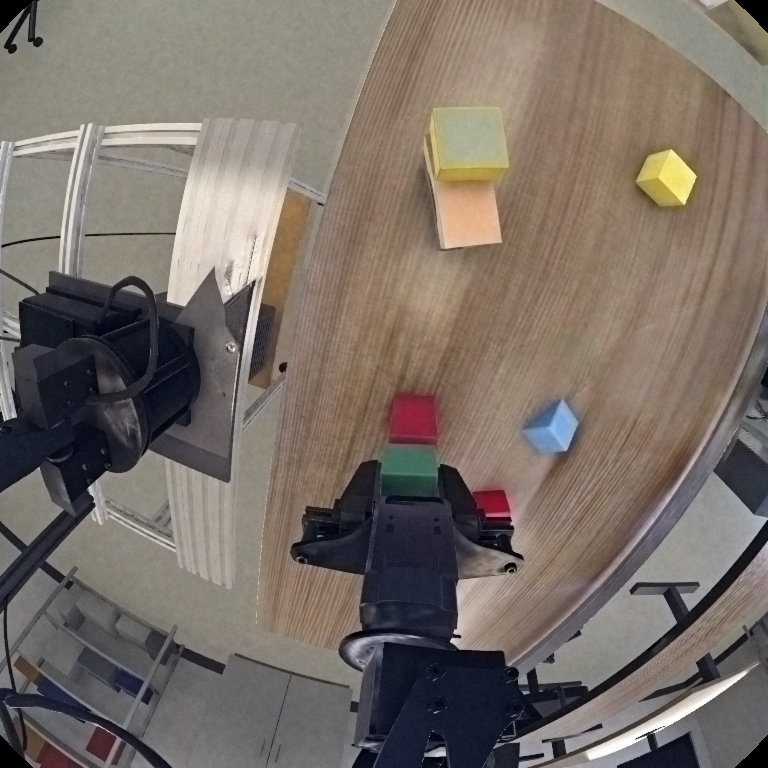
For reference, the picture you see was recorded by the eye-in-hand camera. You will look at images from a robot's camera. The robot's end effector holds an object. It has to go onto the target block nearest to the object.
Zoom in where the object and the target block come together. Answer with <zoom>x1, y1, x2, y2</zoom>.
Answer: <zoom>350, 410, 460, 520</zoom>
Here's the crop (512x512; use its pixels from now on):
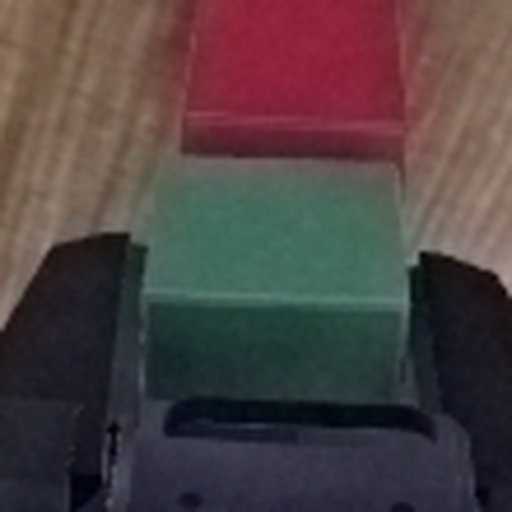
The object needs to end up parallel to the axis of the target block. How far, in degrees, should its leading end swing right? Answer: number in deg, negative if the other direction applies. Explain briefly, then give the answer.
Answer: Leading end at x=274, y=252
20 mm back along its center line: x=272, y=349
If it were straight, that would be at x=270, y=348
The difference has a component of 2.1 px right
At about 8.55 px/mm, that's 2.1 / 8.55 = 0.2 mm
Its rear end leans asin(0.2 / 20) = 1° that way, so its leading end points left
So: 1
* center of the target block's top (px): x=290, y=217
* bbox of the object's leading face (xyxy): [159, 151, 396, 345]
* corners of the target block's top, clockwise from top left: x=180, y=114, x=411, y=124, x=393, y=311, x=176, y=302
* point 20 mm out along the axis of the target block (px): x=287, y=308
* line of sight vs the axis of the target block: 33 degrees
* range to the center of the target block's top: 21.8 cm
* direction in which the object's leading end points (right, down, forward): [0.07, -0.37, 0.92]
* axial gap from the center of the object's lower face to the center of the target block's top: 5.7 mm
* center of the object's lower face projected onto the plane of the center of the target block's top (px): x=275, y=228
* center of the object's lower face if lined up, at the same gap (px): x=289, y=241
